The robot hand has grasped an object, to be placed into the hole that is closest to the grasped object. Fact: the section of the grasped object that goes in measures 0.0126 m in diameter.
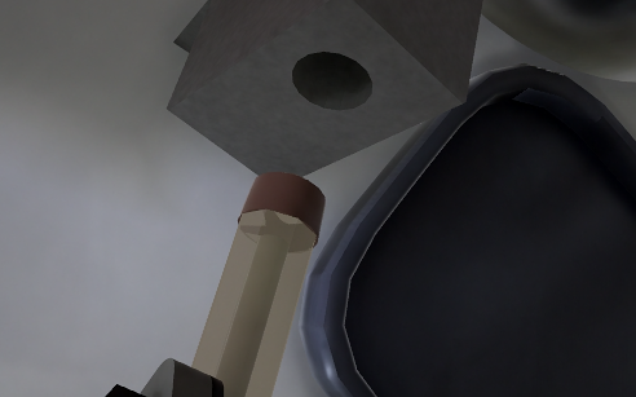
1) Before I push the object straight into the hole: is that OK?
Not yet. Tilt the object's back end 2 degrees towards the camera, pivoting on its leading end. Shift the object 1.7 mm right and 2.7 mm away from the camera. Then slide it straight in.

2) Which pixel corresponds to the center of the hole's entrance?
x=331, y=82

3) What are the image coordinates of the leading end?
x=292, y=184

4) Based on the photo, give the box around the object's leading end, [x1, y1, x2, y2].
[260, 164, 323, 202]

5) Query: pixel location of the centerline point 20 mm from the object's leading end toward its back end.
x=258, y=294

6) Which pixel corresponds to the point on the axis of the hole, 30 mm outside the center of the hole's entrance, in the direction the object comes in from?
x=292, y=221

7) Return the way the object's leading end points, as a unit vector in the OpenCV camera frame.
[0.26, -0.85, 0.46]

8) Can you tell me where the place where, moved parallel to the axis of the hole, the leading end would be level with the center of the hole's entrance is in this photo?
x=325, y=69

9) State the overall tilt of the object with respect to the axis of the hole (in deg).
2
